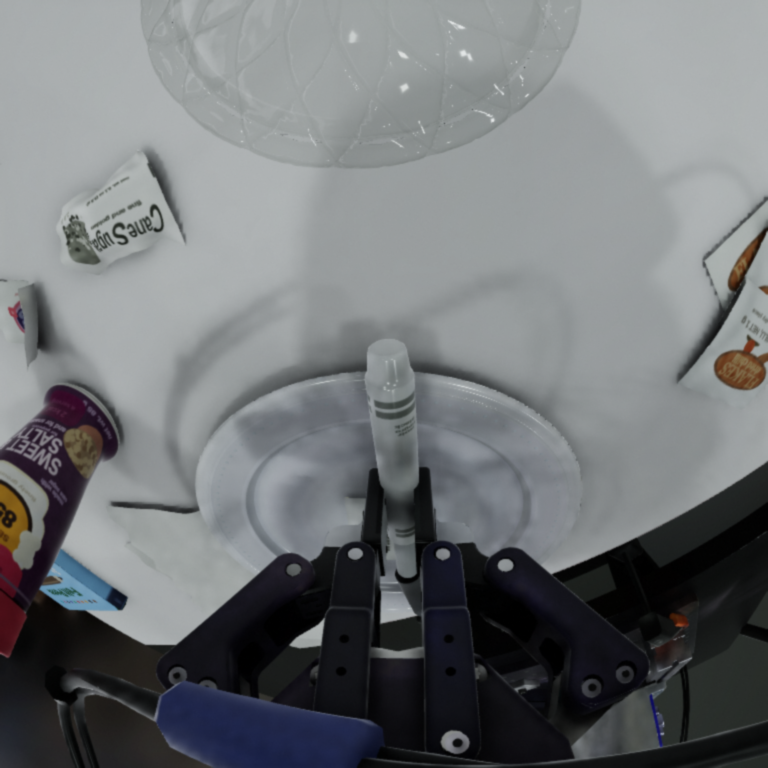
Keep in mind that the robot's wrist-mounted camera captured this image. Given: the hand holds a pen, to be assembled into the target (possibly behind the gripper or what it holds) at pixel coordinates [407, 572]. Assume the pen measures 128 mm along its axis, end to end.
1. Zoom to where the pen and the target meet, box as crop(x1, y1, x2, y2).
crop(330, 500, 450, 620)
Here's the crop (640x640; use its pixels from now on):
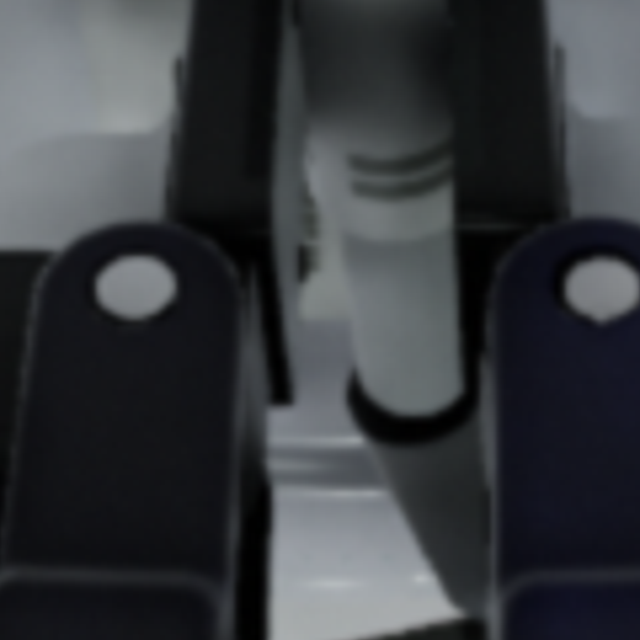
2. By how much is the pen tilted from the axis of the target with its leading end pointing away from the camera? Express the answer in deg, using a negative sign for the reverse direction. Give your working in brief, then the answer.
If it were straight, the pen would be seen about 34° from end-on
It's seen about 27° from end-on
Its back end leans 34 - 27 = 7° closer to the camera, so its leading end points farther from the camera
Final answer: 7
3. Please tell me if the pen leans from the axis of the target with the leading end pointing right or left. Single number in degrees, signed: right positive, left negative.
-8
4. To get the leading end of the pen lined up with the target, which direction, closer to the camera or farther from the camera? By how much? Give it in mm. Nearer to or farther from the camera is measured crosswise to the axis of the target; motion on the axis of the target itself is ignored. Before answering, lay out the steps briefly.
Leading end at (415, 365), target at (415, 386)
Gap along the axis ≈ 13.5 mm
Pushed straight in, it lands at (445, 432)
Its miss has a component of 53.7 px closer to the camera
Scale that way ≈ 8.16 px/mm
Offset = 53.7 / 8.16 = 6.6 mm
Final answer: farther, 6.6 mm
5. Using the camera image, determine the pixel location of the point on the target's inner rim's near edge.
(438, 438)
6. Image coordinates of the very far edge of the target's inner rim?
(393, 335)
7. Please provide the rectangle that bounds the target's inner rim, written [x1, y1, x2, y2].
[348, 330, 482, 445]
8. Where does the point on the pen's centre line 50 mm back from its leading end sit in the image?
(388, 72)
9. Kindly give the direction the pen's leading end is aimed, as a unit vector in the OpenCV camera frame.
[0.09, 0.80, 0.59]
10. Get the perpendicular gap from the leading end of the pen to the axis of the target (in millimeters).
6.6 mm
